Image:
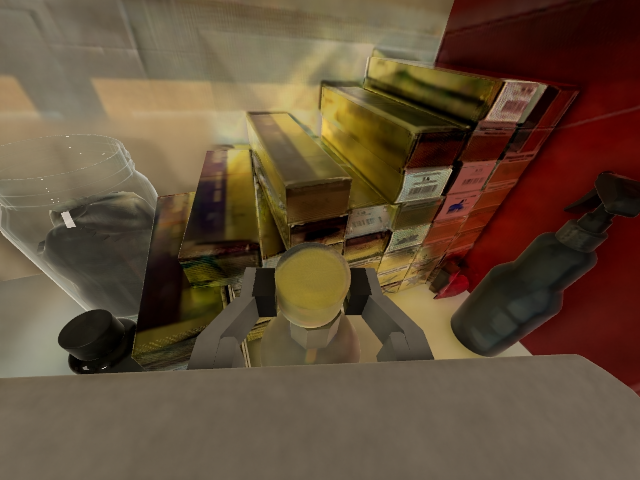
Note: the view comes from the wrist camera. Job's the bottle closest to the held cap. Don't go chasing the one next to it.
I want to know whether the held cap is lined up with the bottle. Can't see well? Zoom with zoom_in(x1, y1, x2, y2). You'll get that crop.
zoom_in(250, 210, 390, 350)
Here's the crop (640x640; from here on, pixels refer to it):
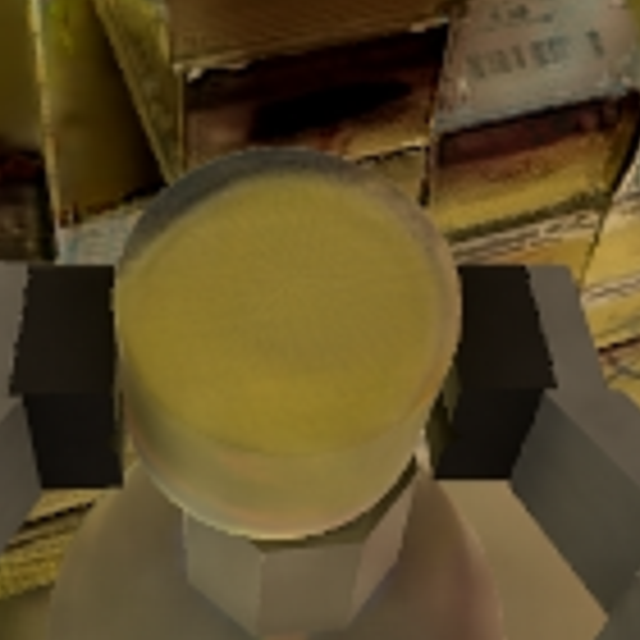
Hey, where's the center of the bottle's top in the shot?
(298, 439)
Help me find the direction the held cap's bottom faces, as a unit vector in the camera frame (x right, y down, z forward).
[-0.09, 0.61, 0.79]
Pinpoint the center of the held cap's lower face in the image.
(274, 391)
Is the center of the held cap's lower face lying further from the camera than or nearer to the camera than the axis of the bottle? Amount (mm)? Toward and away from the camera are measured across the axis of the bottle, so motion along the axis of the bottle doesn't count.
2.4 mm further
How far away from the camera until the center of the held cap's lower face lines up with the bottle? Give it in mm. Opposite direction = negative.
-2.4
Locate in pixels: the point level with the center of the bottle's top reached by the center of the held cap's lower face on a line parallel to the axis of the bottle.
(272, 419)
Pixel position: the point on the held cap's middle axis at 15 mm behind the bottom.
(283, 329)
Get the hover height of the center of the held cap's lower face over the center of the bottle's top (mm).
5.7
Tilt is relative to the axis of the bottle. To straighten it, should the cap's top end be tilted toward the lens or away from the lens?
Away from the lens, 10 degrees.
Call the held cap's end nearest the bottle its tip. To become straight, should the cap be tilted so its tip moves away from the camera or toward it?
It should be tilted so its tip moves toward the camera.
